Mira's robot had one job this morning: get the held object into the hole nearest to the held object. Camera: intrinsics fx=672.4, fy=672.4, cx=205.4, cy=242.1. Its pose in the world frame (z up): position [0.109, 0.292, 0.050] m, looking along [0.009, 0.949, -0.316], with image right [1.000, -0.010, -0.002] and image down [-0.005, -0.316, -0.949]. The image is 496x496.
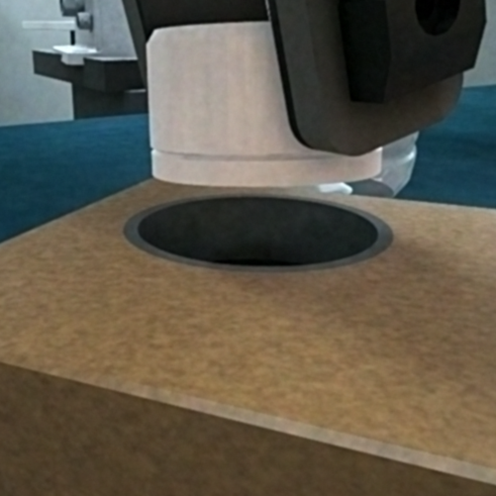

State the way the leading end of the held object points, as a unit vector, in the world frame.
[0.03, -0.06, -1.00]
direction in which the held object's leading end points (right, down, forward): [0.03, 0.97, 0.26]
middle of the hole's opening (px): [256, 226]

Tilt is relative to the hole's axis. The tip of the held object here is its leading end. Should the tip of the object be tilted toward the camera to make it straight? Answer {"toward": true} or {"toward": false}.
{"toward": false}

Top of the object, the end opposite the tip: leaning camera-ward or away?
Away
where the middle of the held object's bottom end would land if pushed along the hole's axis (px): [263, 238]
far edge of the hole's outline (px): [257, 196]

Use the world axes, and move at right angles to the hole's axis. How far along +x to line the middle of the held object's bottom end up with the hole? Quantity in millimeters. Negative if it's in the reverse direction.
-1
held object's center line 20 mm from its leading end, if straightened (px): [268, 29]
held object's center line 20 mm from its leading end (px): [264, 29]

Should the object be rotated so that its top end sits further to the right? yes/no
yes

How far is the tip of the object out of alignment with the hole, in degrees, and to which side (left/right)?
2 degrees, right
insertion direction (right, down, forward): [0.00, 0.95, 0.32]
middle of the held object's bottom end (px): [264, 173]
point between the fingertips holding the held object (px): [280, 76]

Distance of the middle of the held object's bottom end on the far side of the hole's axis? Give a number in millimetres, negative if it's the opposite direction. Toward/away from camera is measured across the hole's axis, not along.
-6

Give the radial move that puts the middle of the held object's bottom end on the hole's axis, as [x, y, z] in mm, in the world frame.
[-0.5, 6.4, 0.0]

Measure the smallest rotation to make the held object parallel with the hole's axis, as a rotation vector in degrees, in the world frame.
[3, 1, 0]
